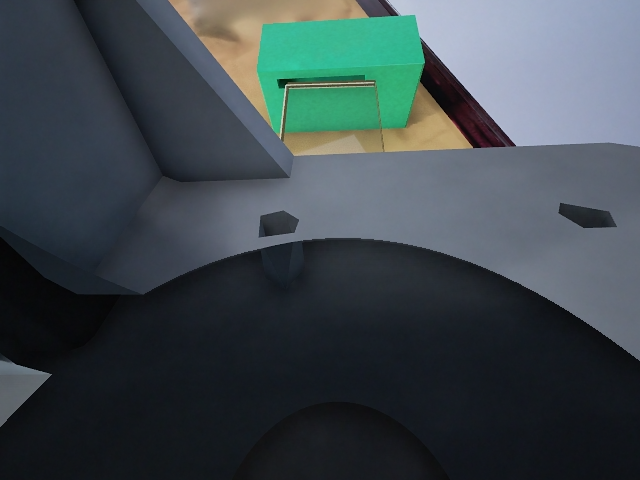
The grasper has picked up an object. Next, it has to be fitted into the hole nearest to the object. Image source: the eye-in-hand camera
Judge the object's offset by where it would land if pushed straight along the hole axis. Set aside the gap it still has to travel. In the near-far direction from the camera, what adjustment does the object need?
Move it farther from the camera.
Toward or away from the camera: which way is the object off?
Toward the camera
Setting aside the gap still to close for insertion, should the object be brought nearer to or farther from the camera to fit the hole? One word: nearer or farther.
farther
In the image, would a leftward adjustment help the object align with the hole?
Yes
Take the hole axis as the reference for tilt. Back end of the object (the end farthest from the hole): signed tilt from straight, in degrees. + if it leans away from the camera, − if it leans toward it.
-3°
